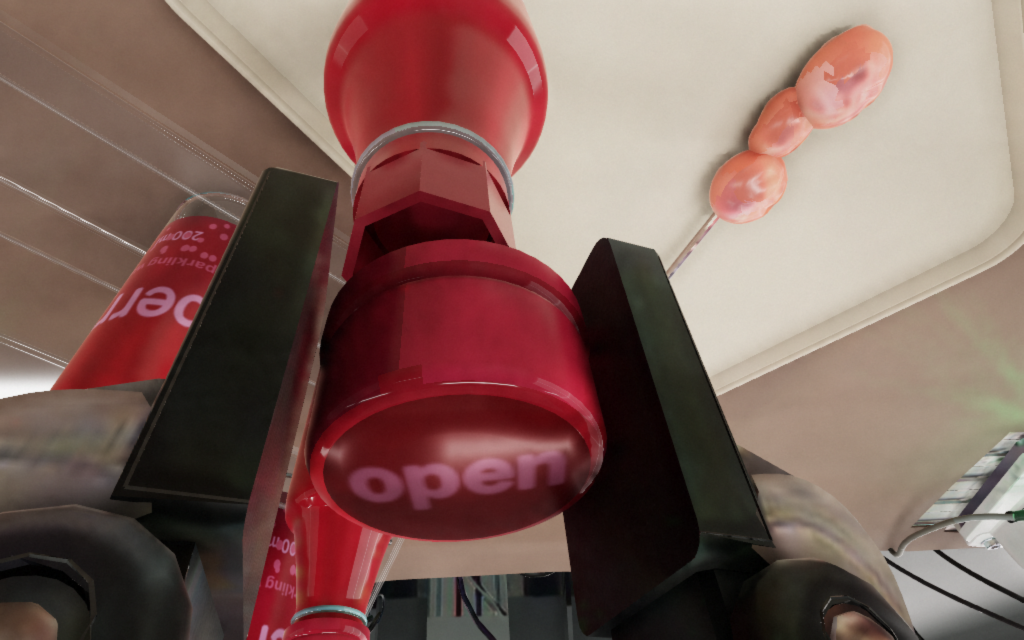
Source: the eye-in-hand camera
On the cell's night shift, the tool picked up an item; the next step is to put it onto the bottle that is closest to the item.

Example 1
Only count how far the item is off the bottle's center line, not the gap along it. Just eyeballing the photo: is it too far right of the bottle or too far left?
It's too far right.

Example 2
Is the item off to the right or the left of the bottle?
It's off to the right.

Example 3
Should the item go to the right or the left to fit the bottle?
It should go to the left.

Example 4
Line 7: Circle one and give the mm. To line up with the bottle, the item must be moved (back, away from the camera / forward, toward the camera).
Back, away from the camera, 1.5 mm

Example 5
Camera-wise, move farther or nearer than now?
Farther

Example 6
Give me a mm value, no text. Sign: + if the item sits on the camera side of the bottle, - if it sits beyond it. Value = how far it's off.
1.5
